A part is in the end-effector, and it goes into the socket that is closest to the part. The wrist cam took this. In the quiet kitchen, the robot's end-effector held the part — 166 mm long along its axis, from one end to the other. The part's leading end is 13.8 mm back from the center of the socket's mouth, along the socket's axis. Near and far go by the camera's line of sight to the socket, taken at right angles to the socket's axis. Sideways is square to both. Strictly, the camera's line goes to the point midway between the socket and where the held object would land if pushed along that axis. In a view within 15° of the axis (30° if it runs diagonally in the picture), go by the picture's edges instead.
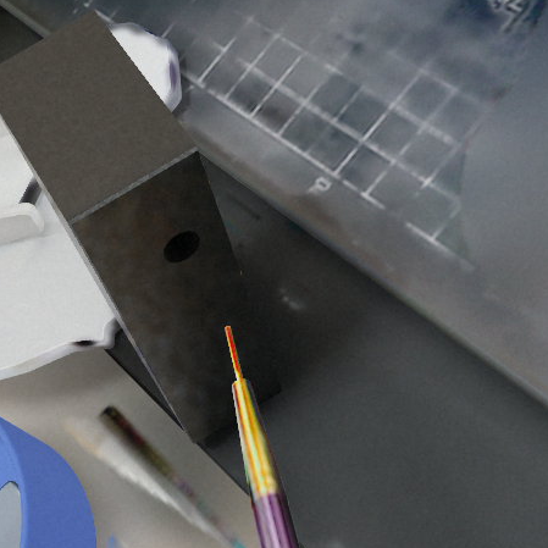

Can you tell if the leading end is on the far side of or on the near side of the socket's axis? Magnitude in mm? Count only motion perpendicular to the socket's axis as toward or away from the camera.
7.9 mm to the far side

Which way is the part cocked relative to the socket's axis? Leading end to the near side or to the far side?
far side

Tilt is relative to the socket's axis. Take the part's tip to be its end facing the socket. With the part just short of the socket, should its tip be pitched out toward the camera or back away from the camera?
Out toward the camera
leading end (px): (227, 327)
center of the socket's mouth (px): (181, 247)
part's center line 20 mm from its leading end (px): (249, 416)
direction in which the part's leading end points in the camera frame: [-0.16, -0.77, 0.61]
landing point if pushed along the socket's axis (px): (191, 274)
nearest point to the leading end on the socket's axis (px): (219, 301)
